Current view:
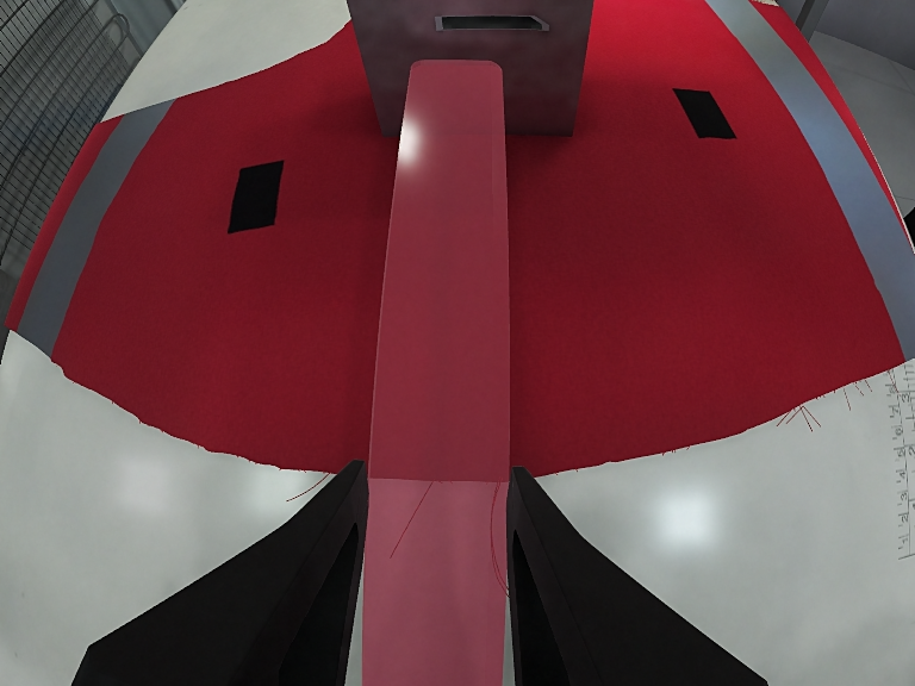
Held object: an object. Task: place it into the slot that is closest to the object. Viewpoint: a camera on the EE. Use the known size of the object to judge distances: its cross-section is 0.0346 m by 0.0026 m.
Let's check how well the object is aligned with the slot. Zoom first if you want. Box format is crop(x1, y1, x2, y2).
crop(300, 0, 780, 480)
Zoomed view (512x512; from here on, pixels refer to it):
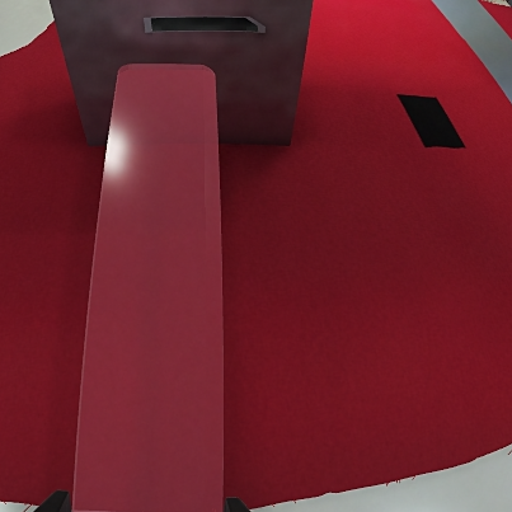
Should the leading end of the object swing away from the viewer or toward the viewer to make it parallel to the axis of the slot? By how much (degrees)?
2 deg away
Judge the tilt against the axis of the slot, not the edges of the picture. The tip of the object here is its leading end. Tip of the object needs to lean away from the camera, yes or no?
Yes
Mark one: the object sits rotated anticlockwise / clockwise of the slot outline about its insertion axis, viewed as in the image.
clockwise
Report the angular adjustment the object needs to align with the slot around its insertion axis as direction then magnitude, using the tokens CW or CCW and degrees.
CCW 3
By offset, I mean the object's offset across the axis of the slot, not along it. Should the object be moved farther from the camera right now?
No
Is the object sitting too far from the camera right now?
Yes
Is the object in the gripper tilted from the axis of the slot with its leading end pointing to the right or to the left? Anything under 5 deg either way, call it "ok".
ok
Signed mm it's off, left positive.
12.8 mm
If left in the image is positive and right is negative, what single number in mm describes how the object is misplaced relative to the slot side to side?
+12.8 mm
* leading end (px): x=167, y=66
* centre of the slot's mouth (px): x=204, y=23
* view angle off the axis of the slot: 31 deg
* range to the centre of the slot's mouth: 19.2 cm
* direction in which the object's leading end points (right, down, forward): [0.03, -0.95, 0.32]
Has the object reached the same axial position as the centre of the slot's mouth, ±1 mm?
no
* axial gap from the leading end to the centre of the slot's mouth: 8.3 mm
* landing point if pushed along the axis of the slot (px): x=168, y=54
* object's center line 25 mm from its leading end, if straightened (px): x=163, y=108
